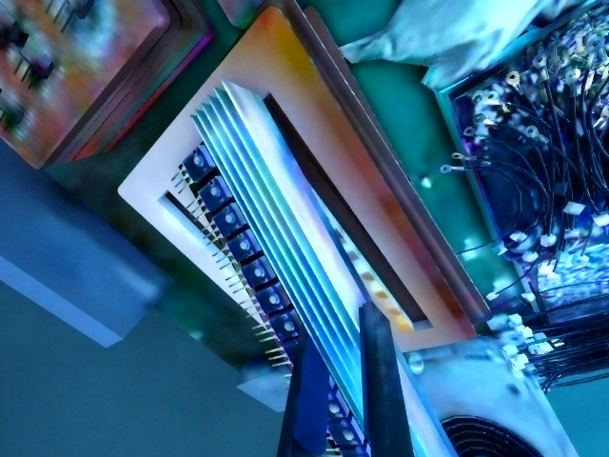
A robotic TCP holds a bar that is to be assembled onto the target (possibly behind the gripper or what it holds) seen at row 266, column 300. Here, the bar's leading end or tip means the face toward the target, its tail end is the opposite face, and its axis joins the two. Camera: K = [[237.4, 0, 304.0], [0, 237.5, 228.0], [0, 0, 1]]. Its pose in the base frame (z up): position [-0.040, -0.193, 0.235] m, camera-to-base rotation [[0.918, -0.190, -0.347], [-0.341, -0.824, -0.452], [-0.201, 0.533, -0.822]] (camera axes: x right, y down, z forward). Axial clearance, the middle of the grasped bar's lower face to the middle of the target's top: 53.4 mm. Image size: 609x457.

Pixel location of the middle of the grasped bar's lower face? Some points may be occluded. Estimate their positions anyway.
(314, 305)

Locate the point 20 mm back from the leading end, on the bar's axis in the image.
(302, 322)

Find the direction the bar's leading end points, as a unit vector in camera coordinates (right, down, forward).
[0.41, -0.22, 0.89]

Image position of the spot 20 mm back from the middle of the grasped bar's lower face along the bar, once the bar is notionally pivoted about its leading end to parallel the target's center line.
(309, 331)

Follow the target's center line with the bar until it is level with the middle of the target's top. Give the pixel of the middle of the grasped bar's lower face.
(324, 256)

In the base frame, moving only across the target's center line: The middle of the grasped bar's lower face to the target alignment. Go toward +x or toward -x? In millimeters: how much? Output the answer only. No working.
25.8 mm -x

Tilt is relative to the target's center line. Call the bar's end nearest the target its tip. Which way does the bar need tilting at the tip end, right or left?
Left

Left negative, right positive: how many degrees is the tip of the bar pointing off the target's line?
16.2°

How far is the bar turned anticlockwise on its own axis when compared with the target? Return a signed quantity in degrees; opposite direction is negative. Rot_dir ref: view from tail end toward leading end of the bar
0.4

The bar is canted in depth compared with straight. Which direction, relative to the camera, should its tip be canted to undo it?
Toward the camera

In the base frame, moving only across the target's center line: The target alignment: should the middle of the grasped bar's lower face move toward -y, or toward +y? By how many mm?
5.9 mm -y

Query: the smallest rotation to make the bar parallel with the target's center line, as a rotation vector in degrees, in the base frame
[21, 7, 0]

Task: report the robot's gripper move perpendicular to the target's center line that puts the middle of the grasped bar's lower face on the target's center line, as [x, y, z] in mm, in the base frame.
[-25.8, -5.9, 0.0]

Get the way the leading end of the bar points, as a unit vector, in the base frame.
[0.11, -0.36, -0.93]

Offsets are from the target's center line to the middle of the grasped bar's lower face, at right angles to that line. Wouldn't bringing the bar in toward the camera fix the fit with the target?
No

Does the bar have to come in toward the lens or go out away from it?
out

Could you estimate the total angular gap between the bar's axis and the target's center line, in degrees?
22.1
